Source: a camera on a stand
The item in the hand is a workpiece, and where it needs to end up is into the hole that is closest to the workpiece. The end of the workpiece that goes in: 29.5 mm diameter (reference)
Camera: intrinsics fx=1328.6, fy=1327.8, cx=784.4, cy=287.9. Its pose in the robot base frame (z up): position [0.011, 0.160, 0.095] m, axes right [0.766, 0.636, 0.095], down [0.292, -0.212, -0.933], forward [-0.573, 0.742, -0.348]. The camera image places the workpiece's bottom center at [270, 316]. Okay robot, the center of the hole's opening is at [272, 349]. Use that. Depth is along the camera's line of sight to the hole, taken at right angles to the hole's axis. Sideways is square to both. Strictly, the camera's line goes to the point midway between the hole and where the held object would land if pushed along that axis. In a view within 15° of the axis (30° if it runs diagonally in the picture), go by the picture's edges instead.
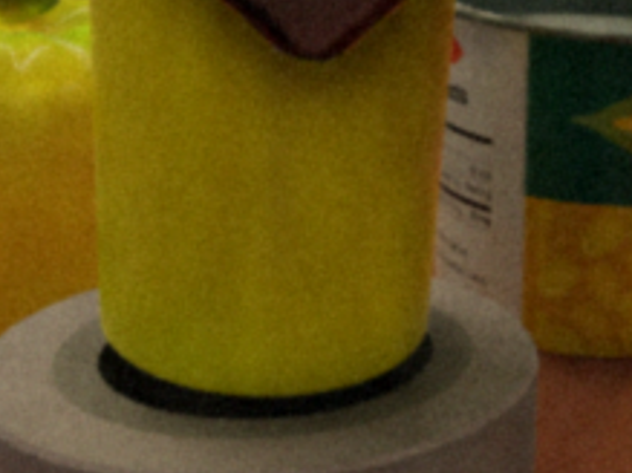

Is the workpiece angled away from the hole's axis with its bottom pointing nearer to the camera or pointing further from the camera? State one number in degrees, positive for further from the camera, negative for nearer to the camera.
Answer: 8
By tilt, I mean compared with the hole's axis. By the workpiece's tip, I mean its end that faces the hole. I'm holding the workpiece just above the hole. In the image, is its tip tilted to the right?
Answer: No
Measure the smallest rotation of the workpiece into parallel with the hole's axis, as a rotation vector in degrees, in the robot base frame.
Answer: [-1, -8, 0]
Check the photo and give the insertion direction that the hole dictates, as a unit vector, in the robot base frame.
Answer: [0.00, 0.00, -1.00]
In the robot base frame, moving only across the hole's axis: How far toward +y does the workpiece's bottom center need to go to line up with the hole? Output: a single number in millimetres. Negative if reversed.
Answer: 0.1
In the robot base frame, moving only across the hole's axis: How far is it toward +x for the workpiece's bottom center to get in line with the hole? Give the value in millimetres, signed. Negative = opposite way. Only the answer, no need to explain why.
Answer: -0.1
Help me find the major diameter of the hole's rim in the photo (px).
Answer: 335 px
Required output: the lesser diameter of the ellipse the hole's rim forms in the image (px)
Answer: 126 px
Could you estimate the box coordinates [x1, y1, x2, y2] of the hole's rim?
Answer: [98, 292, 432, 419]
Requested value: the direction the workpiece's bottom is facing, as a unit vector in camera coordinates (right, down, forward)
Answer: [-0.19, 0.88, 0.44]
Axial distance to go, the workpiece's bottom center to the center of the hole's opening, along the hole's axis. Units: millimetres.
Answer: 3.6 mm
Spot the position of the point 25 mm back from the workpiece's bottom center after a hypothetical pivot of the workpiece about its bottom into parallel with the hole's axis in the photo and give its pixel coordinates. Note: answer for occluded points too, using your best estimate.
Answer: [259, 60]
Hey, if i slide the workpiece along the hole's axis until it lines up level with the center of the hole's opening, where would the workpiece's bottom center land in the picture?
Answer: [272, 349]
